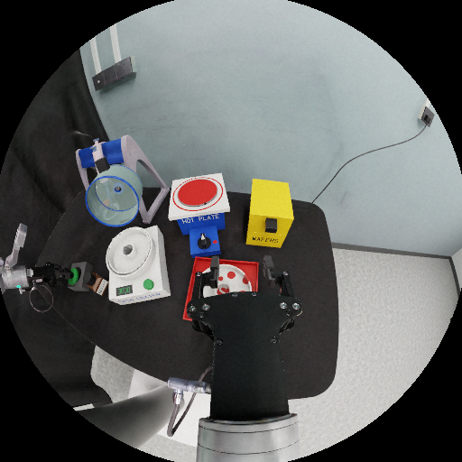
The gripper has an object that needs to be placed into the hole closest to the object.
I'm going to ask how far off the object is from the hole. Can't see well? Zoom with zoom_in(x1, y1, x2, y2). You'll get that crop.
zoom_in(20, 210, 120, 310)
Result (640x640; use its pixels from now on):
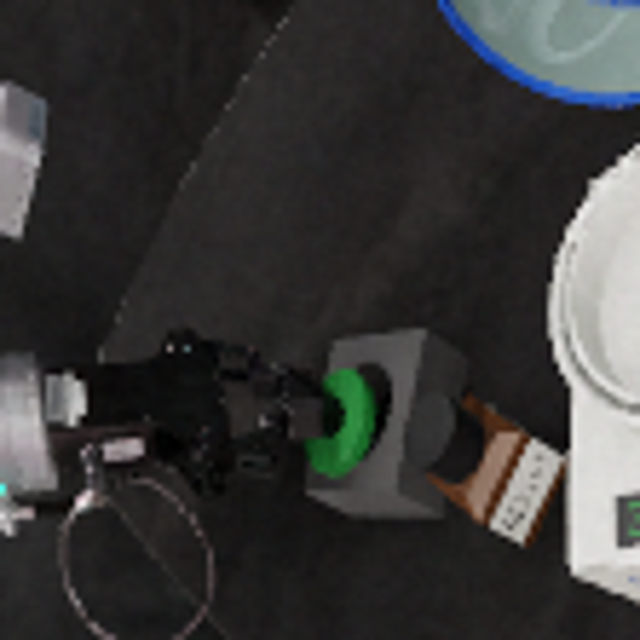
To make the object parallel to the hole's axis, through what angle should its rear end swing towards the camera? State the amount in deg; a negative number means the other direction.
0
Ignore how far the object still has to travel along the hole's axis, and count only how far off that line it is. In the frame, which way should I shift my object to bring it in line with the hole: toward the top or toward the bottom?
top
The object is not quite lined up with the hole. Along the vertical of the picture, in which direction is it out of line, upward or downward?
Downward
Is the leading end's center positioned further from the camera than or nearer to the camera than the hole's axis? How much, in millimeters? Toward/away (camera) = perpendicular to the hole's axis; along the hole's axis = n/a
Can't tell exactly from this view: probably between 6 mm nearer and 16 mm further. A closer look or another angle would help.
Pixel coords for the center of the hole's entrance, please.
(358, 412)
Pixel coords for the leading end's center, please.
(344, 425)
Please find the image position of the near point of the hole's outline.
(385, 428)
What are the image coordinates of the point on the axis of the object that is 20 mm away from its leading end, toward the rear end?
(316, 409)
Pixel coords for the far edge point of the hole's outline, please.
(333, 397)
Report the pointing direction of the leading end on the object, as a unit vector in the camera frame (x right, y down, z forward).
[0.01, 0.56, 0.83]
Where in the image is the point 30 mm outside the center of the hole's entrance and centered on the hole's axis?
(318, 386)
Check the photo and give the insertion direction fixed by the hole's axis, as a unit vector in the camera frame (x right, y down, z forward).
[0.01, 0.58, 0.82]
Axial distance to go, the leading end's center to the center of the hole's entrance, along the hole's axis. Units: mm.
Can't tell exactly at this size: about 0 to 50 mm. A closer look would settle it.
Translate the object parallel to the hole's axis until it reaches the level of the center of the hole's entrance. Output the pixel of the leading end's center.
(349, 428)
